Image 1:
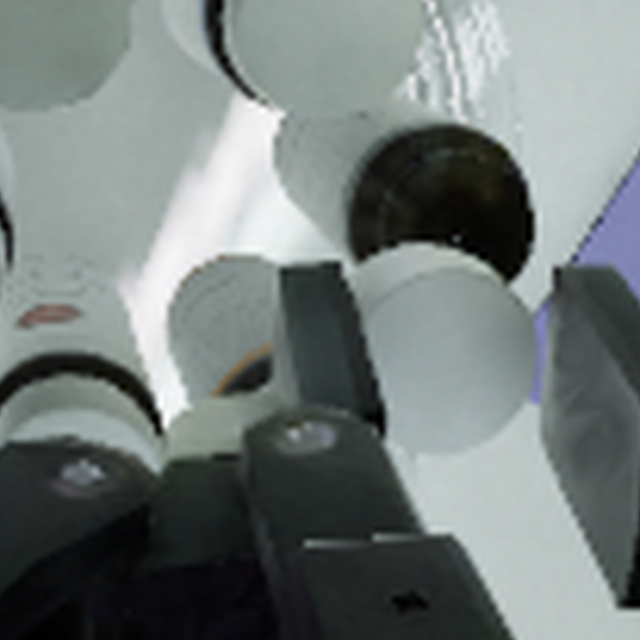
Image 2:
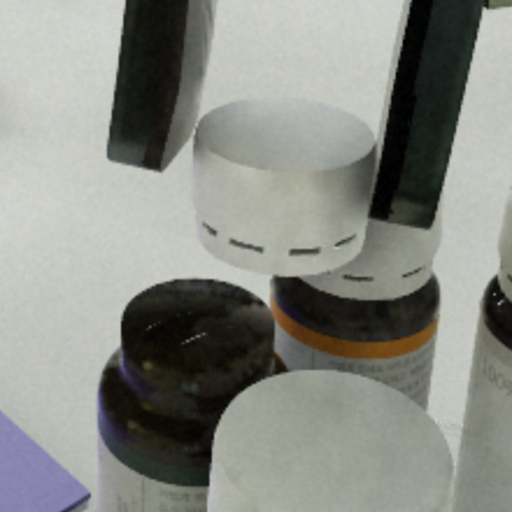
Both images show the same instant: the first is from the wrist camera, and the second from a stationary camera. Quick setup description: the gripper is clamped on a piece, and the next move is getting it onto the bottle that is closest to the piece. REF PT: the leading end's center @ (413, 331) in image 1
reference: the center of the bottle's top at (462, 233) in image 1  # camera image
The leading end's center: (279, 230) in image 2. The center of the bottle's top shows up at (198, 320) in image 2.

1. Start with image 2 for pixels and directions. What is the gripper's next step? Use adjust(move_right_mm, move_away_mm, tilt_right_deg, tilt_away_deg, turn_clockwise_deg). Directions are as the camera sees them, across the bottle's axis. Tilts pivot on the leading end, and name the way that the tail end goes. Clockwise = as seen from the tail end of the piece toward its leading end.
adjust(-9.2, -8.2, 0, 0, 0)

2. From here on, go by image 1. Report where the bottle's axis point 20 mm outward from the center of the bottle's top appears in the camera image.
(514, 270)

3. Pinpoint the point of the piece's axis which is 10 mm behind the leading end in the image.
(436, 355)

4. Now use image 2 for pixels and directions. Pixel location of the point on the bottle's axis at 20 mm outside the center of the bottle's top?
(202, 170)

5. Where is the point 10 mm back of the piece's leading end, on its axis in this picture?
(283, 157)

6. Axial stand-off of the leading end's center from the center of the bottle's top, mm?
8.0 mm

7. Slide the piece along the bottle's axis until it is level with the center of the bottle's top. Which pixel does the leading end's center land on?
(275, 286)

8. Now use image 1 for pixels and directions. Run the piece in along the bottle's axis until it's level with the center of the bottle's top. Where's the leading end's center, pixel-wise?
(397, 314)
